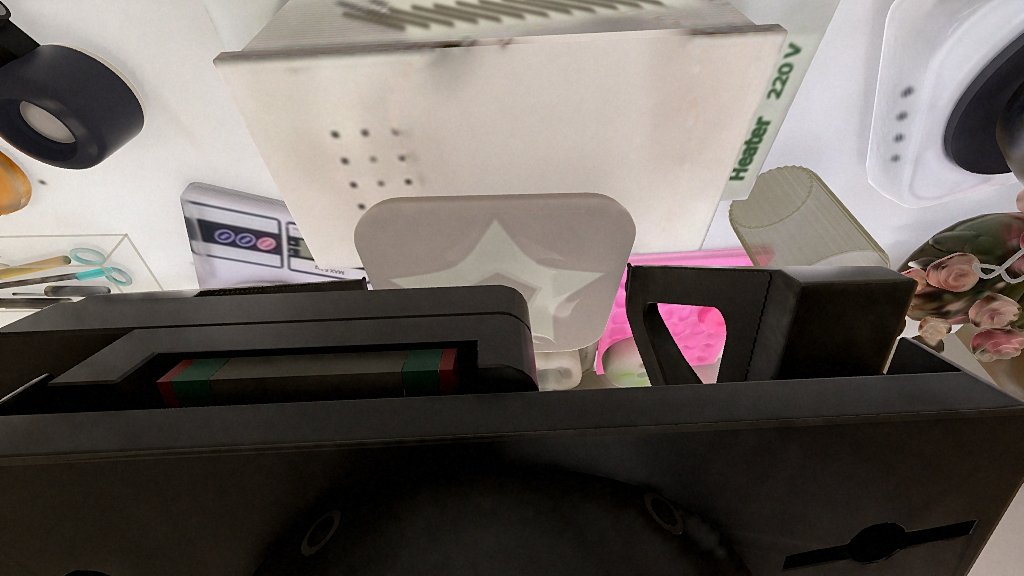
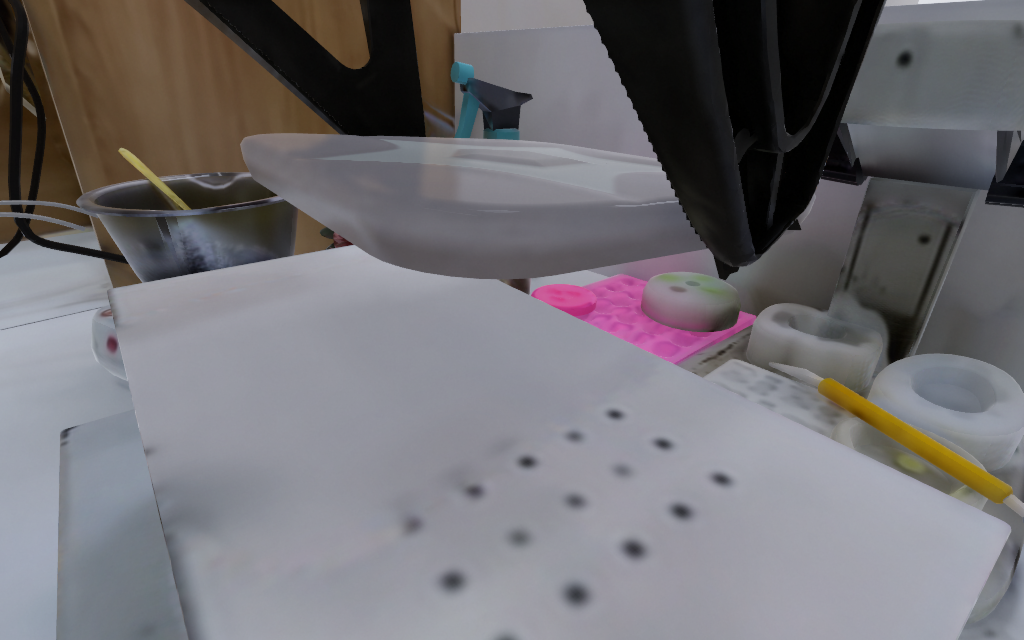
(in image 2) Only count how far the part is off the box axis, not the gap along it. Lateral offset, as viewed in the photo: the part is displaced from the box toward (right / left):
Right
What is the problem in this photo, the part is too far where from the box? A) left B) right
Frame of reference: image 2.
B
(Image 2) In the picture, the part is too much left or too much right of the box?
Too much right
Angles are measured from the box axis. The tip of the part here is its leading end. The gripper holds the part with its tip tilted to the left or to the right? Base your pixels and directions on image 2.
The tip is tilted to the left.
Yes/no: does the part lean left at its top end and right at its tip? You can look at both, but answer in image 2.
no
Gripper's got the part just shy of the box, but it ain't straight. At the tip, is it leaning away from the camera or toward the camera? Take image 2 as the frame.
Toward
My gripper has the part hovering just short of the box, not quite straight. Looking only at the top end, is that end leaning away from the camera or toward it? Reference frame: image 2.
Away from the camera.
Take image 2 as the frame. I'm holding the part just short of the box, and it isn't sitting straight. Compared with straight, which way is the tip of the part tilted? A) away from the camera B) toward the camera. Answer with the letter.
B
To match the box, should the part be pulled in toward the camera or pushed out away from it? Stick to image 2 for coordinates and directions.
Pulled in
